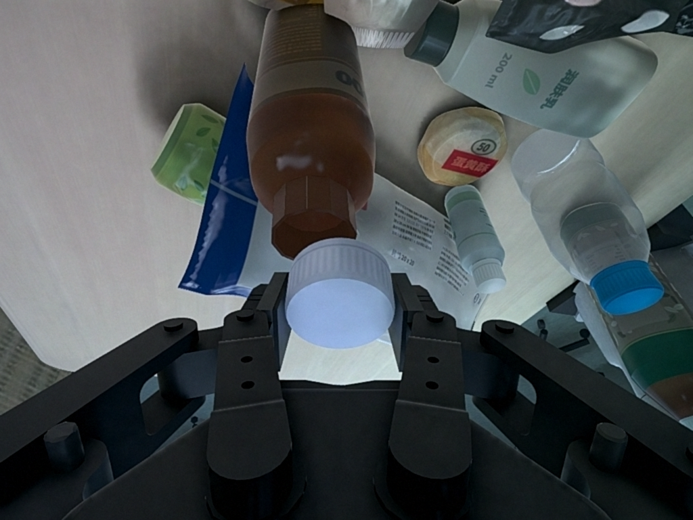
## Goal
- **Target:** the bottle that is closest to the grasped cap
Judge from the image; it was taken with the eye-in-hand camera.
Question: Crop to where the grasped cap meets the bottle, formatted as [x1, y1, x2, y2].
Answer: [230, 130, 450, 350]
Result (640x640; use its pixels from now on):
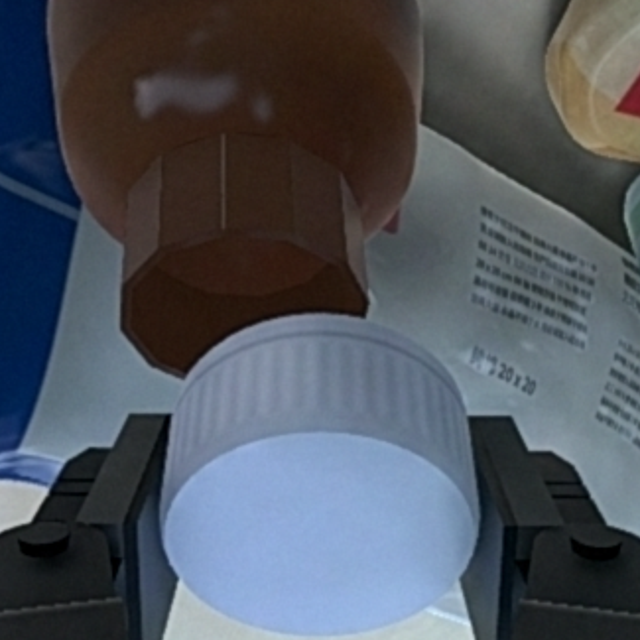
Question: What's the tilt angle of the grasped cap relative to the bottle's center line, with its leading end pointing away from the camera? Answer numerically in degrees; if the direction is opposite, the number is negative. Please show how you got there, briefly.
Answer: If it were straight, the grasped cap would be seen about 55° from end-on
It's seen about 43° from end-on
Its tail end leans 55 - 43 = 12° nearer to the camera, so its leading end points further from the camera
Final answer: 12
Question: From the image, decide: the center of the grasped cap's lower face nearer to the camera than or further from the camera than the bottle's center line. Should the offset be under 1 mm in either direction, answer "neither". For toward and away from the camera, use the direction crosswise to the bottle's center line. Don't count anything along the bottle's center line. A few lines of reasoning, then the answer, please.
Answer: Leading end at [320, 423], bottle at [244, 316]
Gap along the axis ≈ 11.3 mm
Pushed straight on, it lands at [315, 356]
Its miss has a component of 42.9 px further from the camera
Scale that way ≈ 4.71 px/mm
Offset = 42.9 / 4.71 = 9.1 mm
Final answer: further
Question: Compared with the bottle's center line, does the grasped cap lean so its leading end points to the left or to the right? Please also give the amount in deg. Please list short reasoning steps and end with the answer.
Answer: Leading end at [320, 423]
20 mm back along its center line: [319, 538]
If it were straight, that would be at [328, 556]
The difference has a component of 8.7 px to the left
At about 8.28 px/mm, that's 8.7 / 8.28 = 1.1 mm
Its tail end leans asin(1.1 / 20) = 3° that way, so its leading end points to the right
Final answer: right, 3°
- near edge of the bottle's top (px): [237, 227]
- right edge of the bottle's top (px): [369, 311]
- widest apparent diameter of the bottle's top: 249 px
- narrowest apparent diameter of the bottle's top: 162 px
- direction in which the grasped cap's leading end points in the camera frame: [-0.01, -0.66, 0.75]
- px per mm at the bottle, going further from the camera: 5.0
